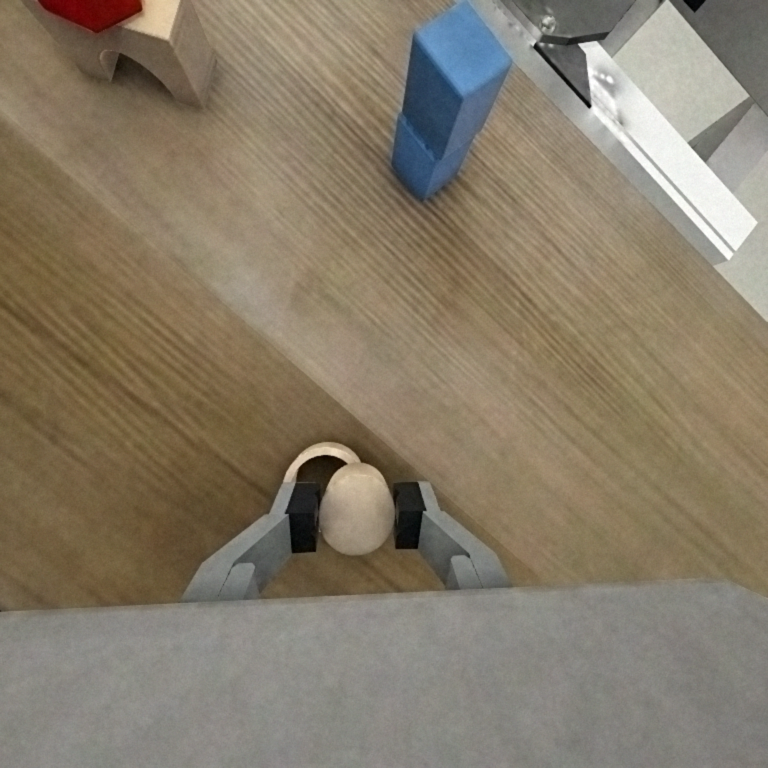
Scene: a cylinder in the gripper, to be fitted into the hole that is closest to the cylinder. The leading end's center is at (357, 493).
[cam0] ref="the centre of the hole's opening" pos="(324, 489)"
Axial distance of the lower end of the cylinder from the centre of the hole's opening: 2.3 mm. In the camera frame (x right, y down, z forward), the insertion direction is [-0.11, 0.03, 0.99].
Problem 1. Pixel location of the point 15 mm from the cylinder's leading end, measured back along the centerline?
(357, 503)

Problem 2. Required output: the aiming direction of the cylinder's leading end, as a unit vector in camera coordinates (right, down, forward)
[-0.10, 0.13, 0.99]

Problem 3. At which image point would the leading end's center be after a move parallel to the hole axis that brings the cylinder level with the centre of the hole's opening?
(357, 491)

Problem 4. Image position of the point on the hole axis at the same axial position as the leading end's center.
(323, 491)

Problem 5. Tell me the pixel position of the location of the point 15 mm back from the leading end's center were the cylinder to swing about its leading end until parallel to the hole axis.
(357, 506)

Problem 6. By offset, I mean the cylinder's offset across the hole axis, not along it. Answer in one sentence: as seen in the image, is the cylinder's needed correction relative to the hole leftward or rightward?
Its needed correction is leftward.

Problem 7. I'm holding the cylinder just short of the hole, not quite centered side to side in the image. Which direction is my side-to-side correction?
Leftward.

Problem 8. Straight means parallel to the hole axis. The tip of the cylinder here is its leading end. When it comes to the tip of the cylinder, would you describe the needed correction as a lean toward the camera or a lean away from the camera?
Toward

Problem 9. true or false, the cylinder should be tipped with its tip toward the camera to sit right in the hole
true
